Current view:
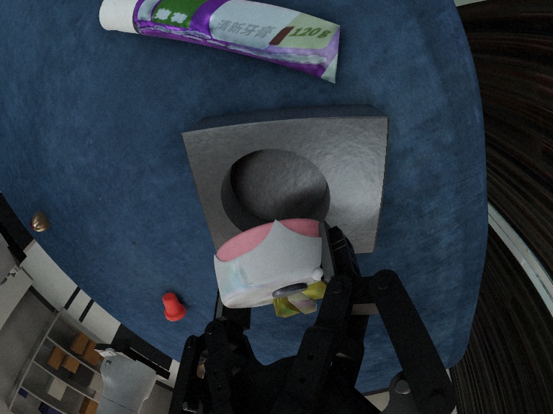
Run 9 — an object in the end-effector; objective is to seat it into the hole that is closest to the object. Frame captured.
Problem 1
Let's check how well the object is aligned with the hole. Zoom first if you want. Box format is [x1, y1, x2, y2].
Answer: [140, 30, 450, 340]
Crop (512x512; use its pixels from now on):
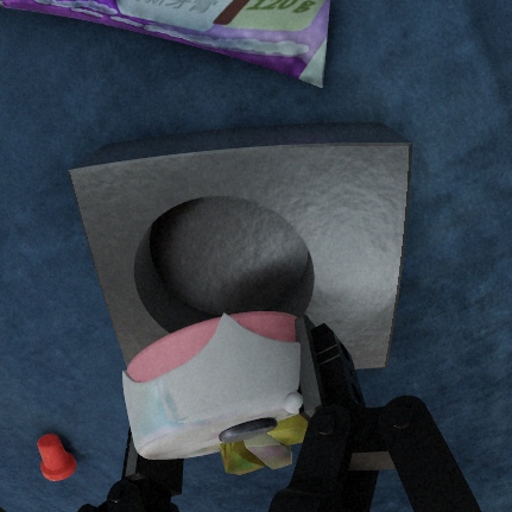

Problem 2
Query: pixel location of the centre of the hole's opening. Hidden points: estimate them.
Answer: [222, 282]

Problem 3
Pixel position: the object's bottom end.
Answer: [217, 355]

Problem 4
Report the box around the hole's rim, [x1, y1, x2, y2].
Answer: [133, 196, 314, 351]

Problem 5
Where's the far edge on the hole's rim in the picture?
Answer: [212, 350]

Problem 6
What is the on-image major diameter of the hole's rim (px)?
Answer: 181

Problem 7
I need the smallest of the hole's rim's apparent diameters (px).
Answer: 154

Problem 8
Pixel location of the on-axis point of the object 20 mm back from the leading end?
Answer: [232, 407]

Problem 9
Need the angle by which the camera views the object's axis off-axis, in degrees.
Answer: 70

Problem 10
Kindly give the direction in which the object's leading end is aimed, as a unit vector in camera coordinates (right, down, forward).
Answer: [-0.27, -0.84, 0.47]

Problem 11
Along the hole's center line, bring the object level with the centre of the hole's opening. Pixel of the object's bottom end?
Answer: [223, 314]

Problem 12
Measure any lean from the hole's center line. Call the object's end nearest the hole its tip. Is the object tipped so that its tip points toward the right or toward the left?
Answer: Its tip points toward the left.

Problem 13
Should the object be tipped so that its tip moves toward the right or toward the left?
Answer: Its tip should move toward the right.

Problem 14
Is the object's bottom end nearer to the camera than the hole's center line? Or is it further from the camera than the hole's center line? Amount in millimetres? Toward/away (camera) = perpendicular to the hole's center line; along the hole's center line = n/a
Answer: 15 mm further

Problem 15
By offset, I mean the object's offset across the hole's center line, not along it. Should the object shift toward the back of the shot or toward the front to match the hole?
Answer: Toward the front

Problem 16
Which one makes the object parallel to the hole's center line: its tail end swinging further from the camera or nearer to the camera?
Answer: Nearer

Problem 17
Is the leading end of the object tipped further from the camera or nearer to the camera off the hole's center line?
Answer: Nearer
